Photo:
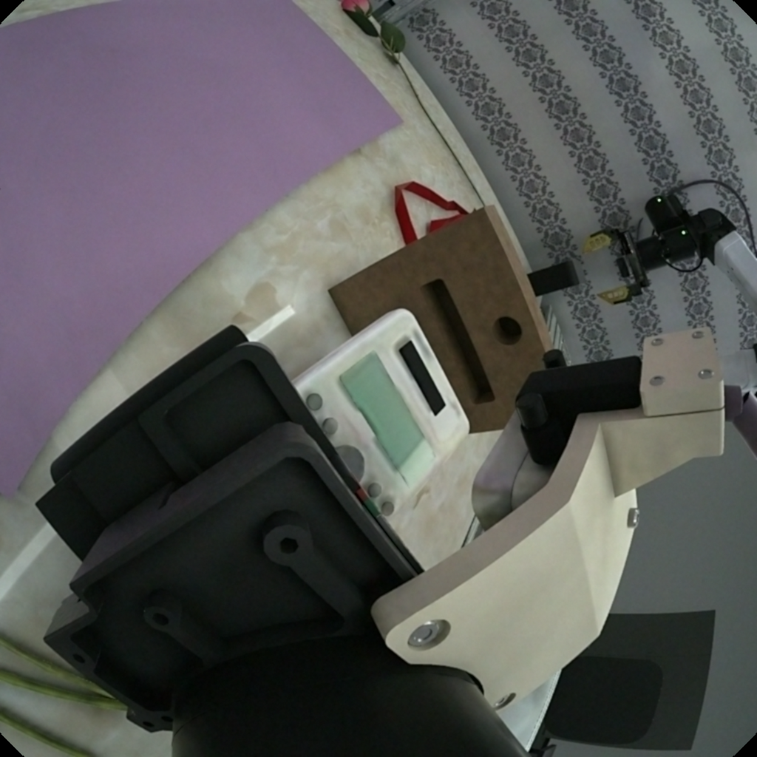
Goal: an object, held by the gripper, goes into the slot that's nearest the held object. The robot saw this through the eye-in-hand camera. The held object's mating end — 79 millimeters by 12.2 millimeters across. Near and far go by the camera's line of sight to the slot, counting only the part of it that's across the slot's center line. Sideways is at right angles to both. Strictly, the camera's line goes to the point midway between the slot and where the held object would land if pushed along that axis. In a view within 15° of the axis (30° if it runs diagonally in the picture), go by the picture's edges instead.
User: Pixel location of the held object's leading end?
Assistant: (436, 371)

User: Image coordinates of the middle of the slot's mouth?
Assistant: (459, 344)

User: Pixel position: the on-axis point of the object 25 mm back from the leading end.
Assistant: (407, 399)

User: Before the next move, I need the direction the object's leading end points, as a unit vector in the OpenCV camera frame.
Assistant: [0.67, -0.55, 0.50]

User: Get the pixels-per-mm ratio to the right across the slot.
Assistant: 1.6

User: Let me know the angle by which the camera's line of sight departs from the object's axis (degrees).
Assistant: 52

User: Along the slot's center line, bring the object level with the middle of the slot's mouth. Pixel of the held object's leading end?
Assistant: (462, 343)

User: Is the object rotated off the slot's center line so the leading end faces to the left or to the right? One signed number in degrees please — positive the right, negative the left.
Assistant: 3

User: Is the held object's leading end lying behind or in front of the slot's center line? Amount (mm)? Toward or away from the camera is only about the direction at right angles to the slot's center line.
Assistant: 2.1 mm in front

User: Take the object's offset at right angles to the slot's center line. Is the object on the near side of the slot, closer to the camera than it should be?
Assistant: Yes

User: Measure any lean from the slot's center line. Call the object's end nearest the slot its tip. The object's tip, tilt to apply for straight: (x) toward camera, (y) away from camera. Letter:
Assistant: y

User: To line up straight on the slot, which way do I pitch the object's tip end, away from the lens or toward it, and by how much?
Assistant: Away from the lens, 14°
